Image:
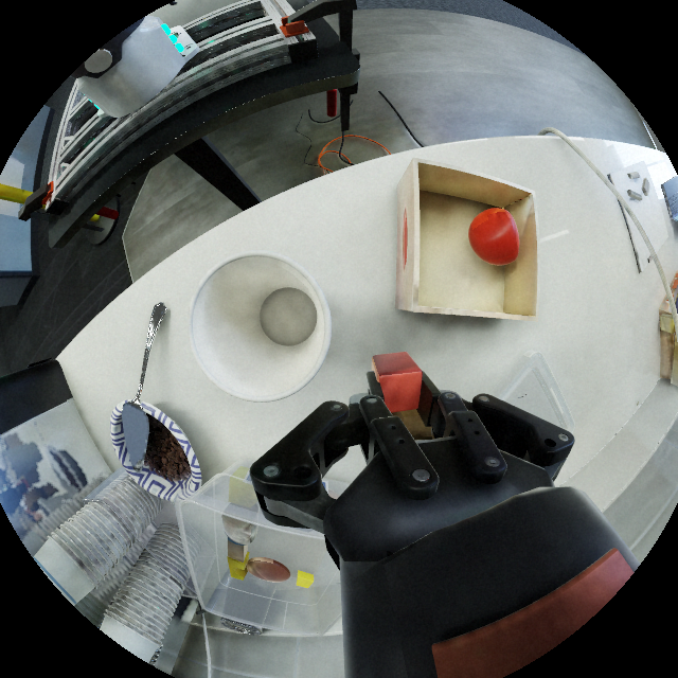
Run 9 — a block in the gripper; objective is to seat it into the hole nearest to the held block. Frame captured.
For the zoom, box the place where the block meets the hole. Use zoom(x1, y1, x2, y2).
zoom(340, 320, 520, 500)
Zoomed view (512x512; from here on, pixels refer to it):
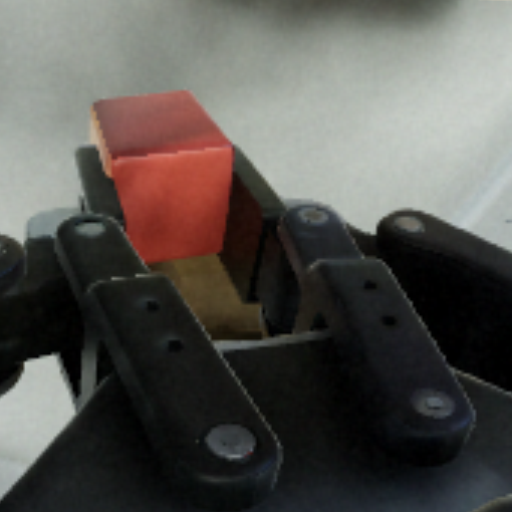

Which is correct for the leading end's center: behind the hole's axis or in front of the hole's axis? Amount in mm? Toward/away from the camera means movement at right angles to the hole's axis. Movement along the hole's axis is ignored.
16.6 mm in front

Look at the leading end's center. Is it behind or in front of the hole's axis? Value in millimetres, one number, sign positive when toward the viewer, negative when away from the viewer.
16.6

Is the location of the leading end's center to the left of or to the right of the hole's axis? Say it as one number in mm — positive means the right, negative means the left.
-19.0

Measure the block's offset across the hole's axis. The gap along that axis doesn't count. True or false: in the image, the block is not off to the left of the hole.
False

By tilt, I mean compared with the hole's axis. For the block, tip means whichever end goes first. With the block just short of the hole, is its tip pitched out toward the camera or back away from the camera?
Back away from the camera

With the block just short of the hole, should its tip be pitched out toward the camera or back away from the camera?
Out toward the camera
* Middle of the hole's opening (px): [227, 250]
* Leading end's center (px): [154, 226]
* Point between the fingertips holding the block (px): [150, 180]
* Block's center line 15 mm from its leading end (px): [155, 169]
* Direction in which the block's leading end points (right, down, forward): [0.06, 0.96, 0.27]
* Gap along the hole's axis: 11.4 mm
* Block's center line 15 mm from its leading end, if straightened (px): [159, 166]
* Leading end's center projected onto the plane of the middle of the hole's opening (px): [150, 269]
